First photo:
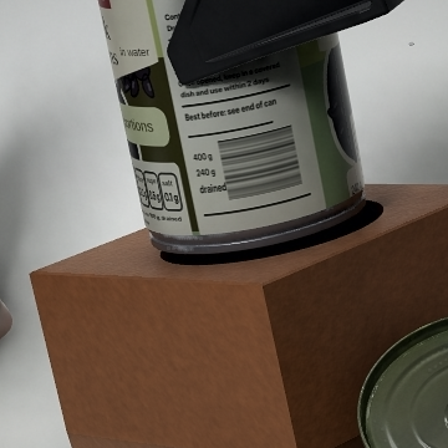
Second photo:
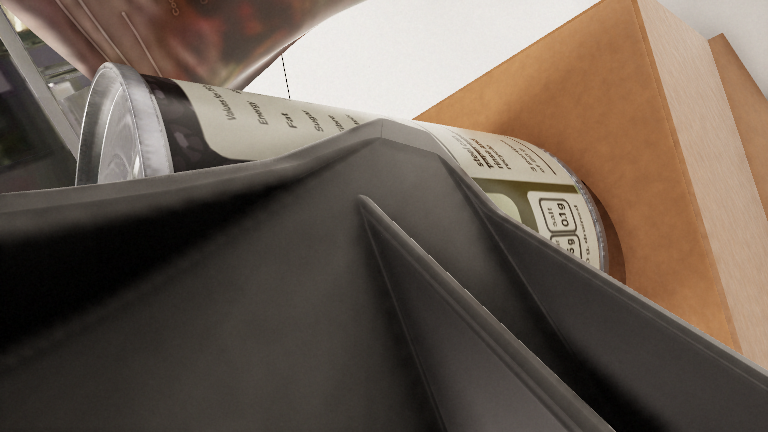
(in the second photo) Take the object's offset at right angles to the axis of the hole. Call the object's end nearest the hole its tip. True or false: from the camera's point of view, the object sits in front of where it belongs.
False
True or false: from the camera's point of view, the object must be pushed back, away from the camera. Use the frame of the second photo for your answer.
False
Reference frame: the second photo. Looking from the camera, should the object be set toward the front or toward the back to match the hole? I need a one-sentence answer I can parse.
It should be set toward the front.
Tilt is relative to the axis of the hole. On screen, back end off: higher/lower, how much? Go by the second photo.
Lower, 2.1°
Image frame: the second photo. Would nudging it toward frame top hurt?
Yes
